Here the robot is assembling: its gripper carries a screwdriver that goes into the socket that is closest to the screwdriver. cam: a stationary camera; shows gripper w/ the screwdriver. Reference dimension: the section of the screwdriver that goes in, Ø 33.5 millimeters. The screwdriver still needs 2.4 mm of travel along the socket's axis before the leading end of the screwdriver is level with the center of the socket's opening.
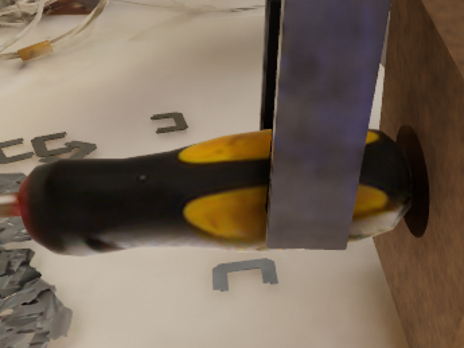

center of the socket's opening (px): [410, 181]
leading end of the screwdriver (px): [408, 179]
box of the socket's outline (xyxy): [394, 123, 429, 237]
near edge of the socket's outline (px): [428, 179]
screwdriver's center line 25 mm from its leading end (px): [321, 186]
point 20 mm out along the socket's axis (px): [345, 189]
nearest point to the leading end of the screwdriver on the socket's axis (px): [403, 182]
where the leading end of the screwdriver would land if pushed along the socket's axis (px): [416, 178]
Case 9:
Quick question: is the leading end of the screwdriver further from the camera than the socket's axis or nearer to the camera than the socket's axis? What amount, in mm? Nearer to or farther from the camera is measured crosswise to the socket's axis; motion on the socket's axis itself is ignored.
nearer, 6.0 mm
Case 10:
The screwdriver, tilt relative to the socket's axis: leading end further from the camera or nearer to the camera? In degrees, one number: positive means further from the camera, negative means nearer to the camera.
-4.7
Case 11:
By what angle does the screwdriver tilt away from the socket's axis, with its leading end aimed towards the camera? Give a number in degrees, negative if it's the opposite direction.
+4.7
